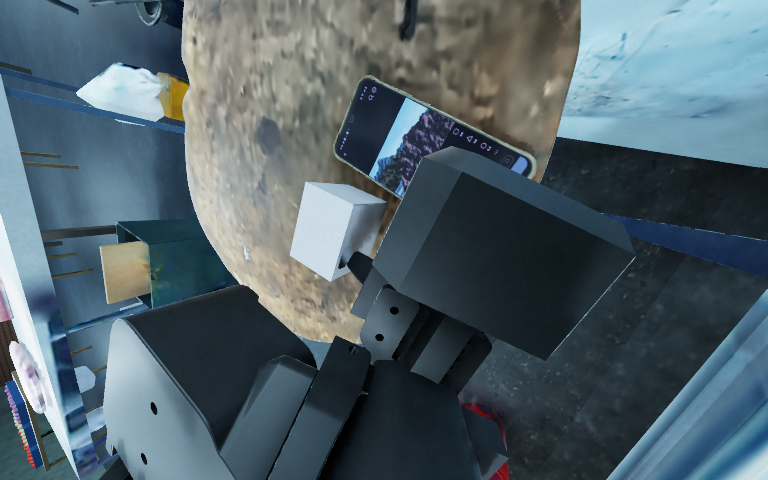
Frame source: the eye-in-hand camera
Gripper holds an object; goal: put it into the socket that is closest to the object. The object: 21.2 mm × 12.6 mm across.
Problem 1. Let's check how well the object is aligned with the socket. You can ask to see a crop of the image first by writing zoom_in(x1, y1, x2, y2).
zoom_in(300, 210, 400, 310)
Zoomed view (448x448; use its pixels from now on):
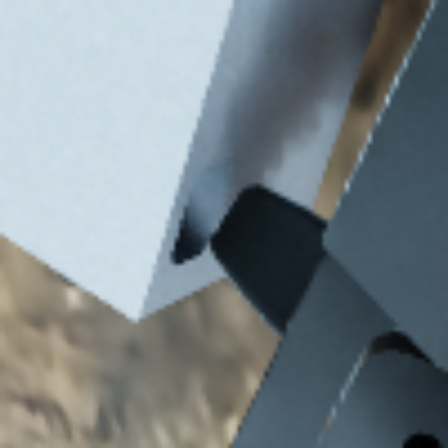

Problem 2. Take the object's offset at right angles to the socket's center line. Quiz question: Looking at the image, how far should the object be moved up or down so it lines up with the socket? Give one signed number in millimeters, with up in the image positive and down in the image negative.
-2 mm

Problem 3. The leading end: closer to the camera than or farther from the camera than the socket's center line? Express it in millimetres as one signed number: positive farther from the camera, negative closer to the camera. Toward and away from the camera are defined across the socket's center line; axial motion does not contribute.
1

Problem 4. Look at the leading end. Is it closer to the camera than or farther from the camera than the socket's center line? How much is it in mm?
Farther, 1 mm

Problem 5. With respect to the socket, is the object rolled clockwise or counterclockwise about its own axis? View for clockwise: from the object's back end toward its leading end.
Clockwise

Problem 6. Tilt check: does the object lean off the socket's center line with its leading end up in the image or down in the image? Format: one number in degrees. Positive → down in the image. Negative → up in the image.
-8

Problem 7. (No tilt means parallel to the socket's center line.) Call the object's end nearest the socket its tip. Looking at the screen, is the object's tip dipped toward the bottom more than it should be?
No

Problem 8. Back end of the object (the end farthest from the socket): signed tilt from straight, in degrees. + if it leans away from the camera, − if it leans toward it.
-8°

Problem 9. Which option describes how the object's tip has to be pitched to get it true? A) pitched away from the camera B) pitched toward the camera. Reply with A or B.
B

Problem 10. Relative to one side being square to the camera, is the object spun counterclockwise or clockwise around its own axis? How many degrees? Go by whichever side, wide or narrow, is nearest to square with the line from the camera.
Counterclockwise, 12°
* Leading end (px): x=232, y=215
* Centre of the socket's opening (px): x=203, y=211
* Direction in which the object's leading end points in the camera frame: [-0.72, -0.51, 0.48]
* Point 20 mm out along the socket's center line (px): x=288, y=262
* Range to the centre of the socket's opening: 20.0 cm
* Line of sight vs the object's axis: 58°
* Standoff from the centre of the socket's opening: 5 mm
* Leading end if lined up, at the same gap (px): x=224, y=224
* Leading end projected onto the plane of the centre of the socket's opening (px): x=211, y=203
